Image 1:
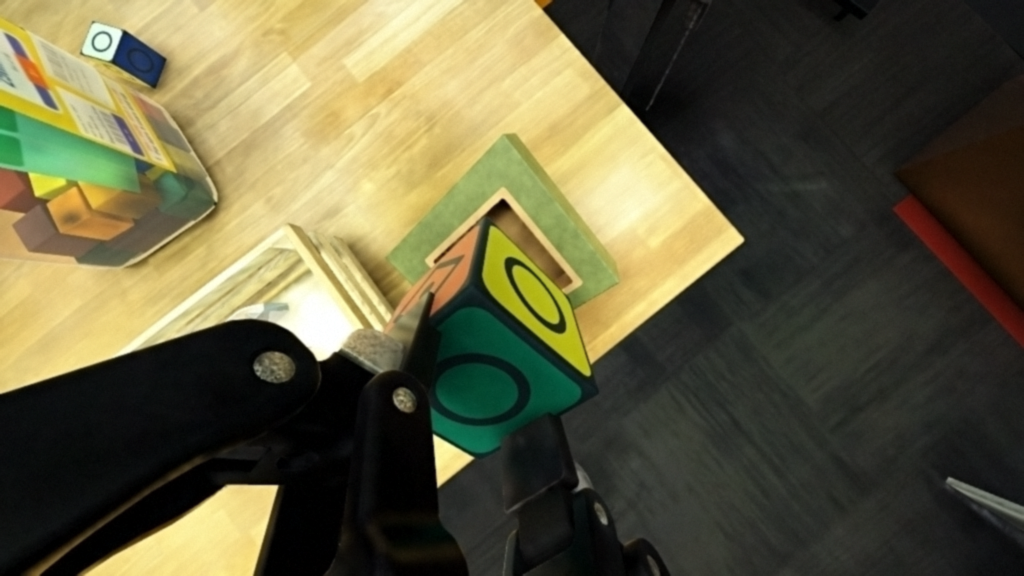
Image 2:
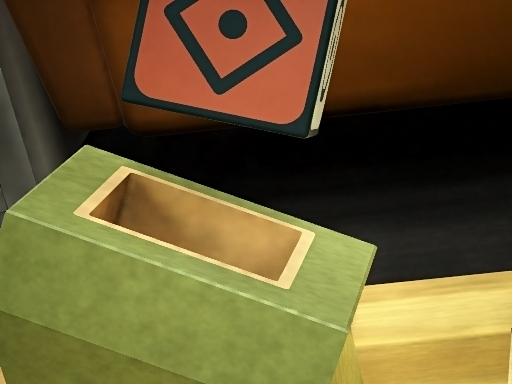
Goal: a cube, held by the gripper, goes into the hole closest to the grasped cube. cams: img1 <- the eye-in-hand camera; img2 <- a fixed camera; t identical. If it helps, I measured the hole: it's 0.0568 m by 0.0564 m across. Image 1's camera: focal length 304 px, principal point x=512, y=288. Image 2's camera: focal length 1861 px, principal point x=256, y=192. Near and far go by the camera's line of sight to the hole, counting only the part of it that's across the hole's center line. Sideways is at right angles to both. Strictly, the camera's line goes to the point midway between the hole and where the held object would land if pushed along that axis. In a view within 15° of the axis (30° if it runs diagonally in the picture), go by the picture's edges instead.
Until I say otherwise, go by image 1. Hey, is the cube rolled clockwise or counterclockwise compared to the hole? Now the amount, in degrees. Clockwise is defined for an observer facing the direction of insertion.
Counterclockwise, 1°

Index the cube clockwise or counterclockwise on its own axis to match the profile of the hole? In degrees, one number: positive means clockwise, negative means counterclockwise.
1

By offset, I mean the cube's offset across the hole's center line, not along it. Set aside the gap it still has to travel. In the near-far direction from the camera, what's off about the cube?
It's too near the camera.

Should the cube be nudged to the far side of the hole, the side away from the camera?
Yes

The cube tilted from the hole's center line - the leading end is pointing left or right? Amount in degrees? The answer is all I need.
Left, 13°

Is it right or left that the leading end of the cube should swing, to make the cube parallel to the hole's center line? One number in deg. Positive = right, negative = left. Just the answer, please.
13

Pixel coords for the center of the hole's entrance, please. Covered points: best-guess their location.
x=500, y=271

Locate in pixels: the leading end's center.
x=487, y=296

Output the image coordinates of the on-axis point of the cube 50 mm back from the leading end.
x=478, y=381

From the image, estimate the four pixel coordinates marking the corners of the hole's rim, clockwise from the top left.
x=432, y=261, x=502, y=197, x=573, y=282, x=498, y=330

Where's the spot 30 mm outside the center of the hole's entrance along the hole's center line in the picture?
x=484, y=297

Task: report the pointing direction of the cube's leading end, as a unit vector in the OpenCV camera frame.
[-0.01, -0.51, 0.86]

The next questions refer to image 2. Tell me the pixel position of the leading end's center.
x=222, y=119

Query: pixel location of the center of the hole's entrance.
x=200, y=223

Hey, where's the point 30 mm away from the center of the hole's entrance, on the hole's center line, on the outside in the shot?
x=230, y=129

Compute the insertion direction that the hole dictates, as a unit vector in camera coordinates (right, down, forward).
[-0.30, 0.92, 0.26]

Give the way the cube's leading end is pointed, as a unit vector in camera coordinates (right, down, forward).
[-0.20, 0.98, 0.06]

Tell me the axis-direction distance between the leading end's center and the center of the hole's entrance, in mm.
31.9 mm

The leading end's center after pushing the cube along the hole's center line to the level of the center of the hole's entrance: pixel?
x=190, y=220

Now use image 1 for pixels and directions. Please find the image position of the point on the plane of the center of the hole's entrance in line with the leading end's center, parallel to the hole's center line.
x=504, y=268
